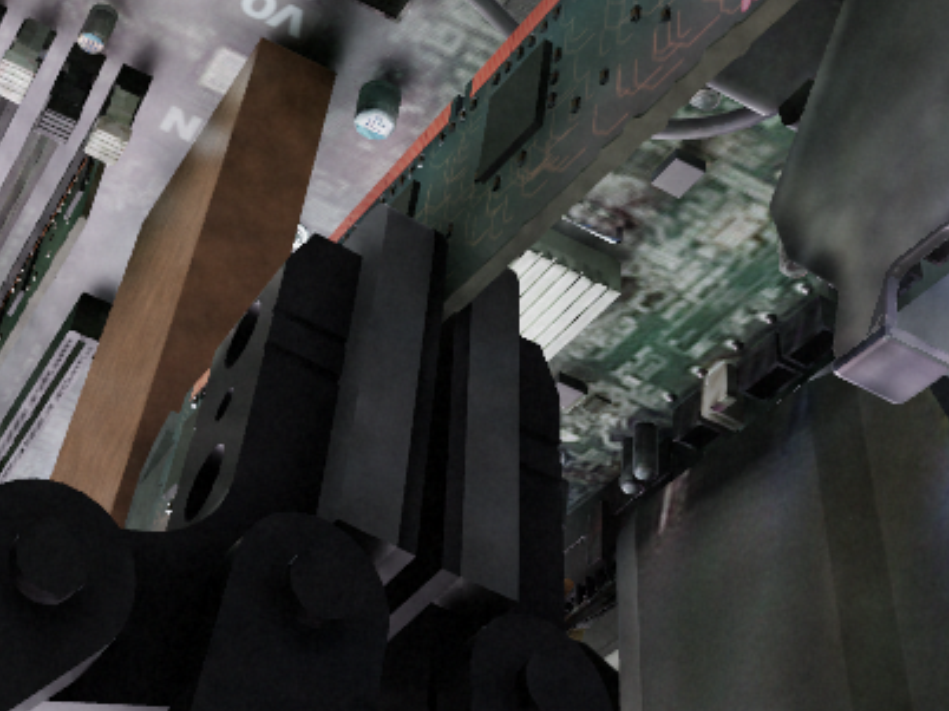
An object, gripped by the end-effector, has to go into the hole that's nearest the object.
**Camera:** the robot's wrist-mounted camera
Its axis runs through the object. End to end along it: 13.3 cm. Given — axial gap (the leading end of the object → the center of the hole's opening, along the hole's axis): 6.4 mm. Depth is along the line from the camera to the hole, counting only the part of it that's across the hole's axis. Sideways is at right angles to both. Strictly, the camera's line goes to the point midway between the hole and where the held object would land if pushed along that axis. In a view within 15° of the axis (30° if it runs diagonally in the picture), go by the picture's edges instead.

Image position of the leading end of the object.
[159, 495]
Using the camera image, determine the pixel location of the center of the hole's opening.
[143, 536]
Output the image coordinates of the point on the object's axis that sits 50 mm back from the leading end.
[340, 311]
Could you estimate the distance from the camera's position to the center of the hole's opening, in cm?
20.1 cm
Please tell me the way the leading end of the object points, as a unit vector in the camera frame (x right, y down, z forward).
[-0.46, 0.59, 0.66]
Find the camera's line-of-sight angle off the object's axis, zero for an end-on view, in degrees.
32°
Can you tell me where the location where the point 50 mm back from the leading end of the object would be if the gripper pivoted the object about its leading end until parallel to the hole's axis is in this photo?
[330, 292]
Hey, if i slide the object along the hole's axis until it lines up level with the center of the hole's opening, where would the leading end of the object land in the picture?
[142, 516]
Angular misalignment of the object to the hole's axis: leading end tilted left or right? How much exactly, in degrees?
Left, 2°
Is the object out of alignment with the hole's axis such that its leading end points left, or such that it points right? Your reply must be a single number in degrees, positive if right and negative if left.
-2
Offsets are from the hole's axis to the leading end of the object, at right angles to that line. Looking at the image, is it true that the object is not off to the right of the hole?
Yes
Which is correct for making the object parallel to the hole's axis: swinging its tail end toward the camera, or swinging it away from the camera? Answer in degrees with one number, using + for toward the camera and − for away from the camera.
-1
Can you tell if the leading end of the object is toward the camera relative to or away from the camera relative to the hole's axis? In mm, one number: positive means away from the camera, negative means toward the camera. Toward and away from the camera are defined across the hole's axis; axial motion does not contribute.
2.0
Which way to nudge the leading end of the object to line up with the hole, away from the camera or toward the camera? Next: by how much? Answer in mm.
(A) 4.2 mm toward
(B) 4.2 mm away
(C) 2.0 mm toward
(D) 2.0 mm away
C
